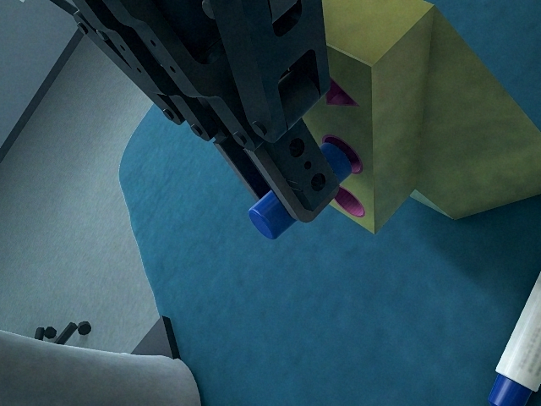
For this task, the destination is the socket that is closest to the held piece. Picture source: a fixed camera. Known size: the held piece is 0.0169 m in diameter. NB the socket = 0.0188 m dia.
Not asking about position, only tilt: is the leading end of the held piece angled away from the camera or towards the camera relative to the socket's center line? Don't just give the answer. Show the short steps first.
If it were straight, the held piece would be seen about 65° from end-on
It's seen about 62° from end-on
Its tail end leans 65 - 62 = 3° towards the camera, so its leading end points away from the camera
=> away
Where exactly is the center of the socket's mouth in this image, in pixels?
[342, 154]
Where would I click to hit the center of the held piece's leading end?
[336, 159]
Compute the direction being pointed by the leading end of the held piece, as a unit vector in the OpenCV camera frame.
[0.71, -0.62, 0.33]
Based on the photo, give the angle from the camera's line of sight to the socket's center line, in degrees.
64°
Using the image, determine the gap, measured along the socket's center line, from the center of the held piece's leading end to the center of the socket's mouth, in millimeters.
3.3 mm
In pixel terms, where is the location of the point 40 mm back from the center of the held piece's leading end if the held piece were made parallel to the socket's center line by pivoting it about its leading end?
[270, 227]
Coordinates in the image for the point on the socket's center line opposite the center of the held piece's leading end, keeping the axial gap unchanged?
[336, 160]
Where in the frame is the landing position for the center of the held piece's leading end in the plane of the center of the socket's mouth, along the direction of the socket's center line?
[341, 153]
